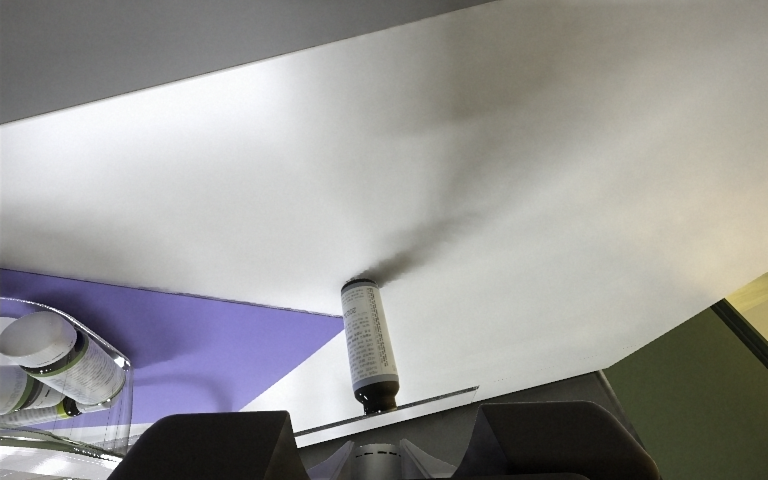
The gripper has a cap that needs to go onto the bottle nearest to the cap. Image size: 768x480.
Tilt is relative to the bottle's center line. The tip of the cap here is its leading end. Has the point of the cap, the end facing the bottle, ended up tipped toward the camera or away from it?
Away from it

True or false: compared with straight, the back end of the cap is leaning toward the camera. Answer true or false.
true

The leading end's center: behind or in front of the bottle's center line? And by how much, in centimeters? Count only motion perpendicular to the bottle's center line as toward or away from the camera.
Hard to tell from this view: somewhere between 0.90 cm in front and 0.30 cm behind. I'd look again from closer, or from another side.

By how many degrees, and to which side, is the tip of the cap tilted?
9° to the right

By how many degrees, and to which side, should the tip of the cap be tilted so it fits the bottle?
9° to the left

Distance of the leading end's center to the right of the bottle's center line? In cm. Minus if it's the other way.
-0.46

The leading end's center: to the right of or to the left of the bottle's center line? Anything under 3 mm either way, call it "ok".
Left

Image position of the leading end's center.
(377, 450)

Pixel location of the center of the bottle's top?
(380, 411)

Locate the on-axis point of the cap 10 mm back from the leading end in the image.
(377, 478)

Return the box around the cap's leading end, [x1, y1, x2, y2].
[353, 443, 400, 457]

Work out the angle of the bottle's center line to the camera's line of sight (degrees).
81°

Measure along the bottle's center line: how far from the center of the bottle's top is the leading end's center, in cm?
1.51 cm

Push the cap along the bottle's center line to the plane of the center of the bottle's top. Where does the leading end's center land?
(371, 413)

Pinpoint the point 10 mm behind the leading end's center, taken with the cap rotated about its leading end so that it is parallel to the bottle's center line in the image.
(381, 478)
